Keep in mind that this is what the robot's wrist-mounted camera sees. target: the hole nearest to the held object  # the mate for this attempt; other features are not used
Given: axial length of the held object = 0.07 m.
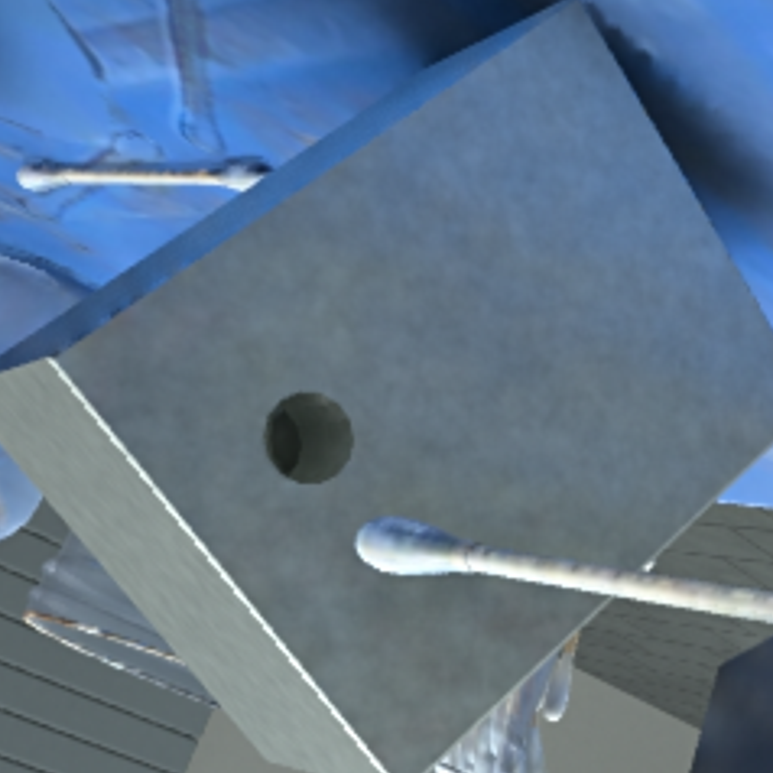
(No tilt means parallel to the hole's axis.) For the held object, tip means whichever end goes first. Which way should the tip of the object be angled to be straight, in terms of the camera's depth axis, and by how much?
Away from the camera, 9.1°

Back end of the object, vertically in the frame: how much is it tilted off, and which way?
6.2°, down

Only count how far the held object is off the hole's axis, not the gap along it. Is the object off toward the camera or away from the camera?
toward the camera

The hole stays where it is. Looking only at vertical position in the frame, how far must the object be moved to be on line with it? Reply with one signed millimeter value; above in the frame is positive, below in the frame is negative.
+9.4 mm

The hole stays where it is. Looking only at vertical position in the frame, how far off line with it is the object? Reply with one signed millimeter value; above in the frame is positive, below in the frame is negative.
-9.4 mm

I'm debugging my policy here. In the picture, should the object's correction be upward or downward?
Upward
